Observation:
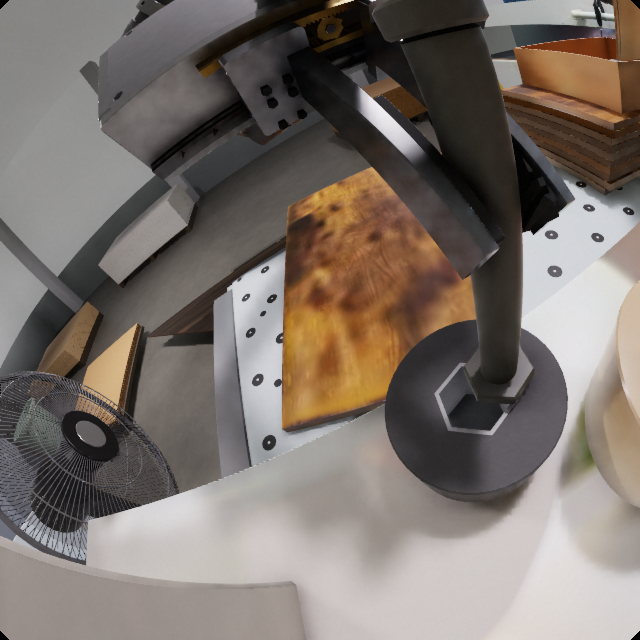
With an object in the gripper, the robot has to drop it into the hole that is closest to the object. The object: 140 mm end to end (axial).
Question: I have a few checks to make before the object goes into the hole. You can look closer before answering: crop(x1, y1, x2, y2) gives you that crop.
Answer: crop(280, 140, 640, 500)
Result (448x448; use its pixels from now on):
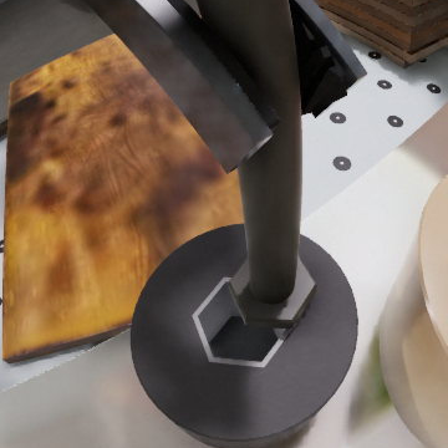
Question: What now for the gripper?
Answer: Move the object 0.0110 m left and 0.0103 m to the near side. Then guide it straight in.
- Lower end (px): (272, 292)
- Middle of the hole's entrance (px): (243, 319)
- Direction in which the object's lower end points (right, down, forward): [0.46, 0.60, 0.65]
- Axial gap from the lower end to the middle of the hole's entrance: 0.0009 m
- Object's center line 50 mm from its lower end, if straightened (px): (273, 206)
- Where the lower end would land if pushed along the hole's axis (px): (272, 293)
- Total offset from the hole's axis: 0.0151 m
